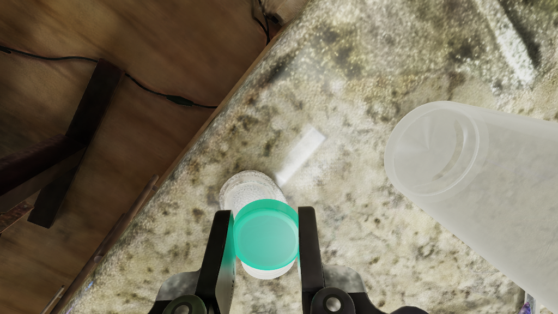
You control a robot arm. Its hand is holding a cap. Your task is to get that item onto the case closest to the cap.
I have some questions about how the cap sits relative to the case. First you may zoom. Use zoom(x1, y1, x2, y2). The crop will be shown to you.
zoom(210, 140, 370, 300)
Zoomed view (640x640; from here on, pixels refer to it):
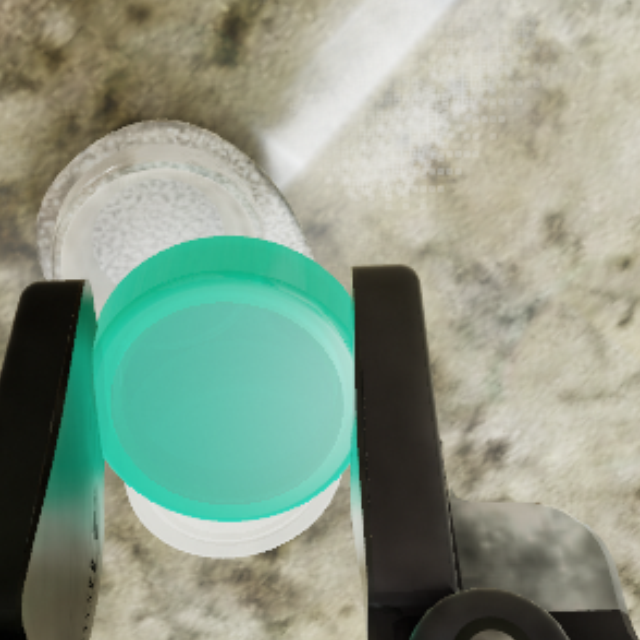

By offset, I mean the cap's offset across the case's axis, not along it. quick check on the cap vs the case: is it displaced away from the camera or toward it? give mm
away from the camera, 2 mm

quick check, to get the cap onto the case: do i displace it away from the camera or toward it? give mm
toward the camera, 2 mm

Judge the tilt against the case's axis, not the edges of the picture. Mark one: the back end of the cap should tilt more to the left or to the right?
right

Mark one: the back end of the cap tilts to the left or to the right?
left

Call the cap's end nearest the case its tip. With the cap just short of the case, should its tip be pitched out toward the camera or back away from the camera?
Out toward the camera

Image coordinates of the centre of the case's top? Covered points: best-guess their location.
(161, 259)

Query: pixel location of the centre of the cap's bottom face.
(231, 361)

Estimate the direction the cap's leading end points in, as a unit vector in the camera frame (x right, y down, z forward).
[0.01, -0.30, 0.96]

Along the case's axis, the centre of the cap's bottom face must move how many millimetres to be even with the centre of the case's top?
22 mm

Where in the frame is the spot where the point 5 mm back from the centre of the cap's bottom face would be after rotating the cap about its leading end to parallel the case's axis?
(236, 388)

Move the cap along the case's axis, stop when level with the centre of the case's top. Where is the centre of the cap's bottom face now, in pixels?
(212, 262)
